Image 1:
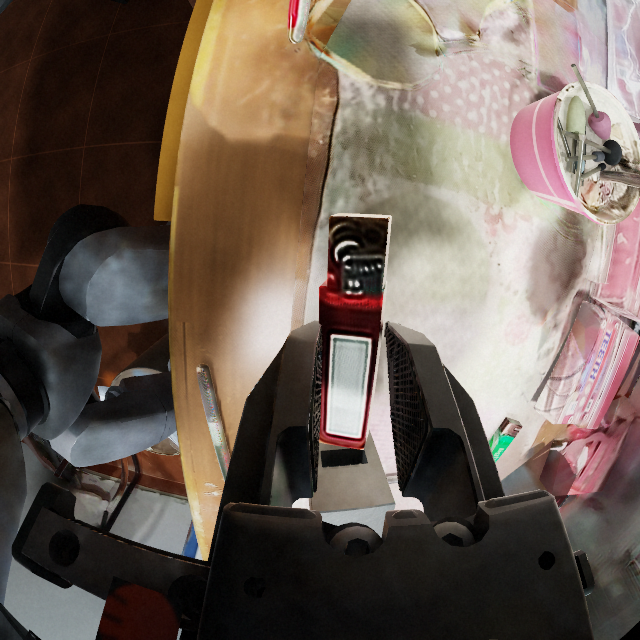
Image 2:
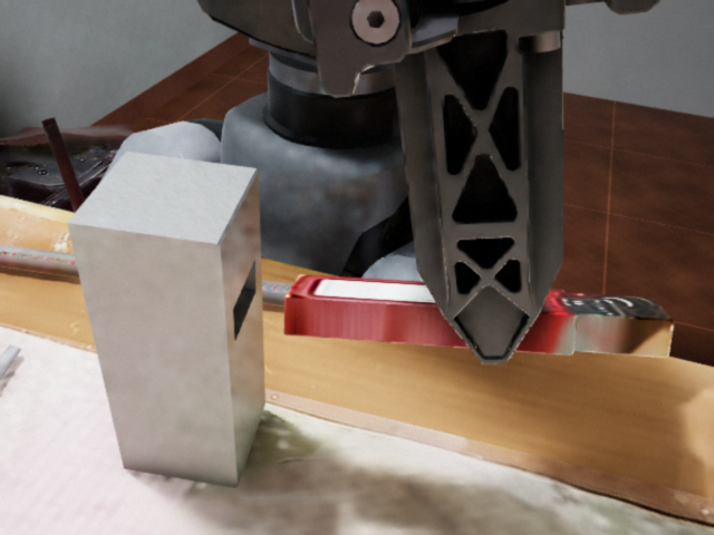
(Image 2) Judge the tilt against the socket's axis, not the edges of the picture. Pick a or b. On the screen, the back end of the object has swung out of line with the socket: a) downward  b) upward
b
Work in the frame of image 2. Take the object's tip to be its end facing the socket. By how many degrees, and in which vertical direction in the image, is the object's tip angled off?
5° down
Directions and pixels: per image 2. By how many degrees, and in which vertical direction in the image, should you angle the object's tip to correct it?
5° up
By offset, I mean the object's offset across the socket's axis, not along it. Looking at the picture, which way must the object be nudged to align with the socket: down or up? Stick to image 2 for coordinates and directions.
Down
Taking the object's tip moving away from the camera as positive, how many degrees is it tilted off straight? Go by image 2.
4°
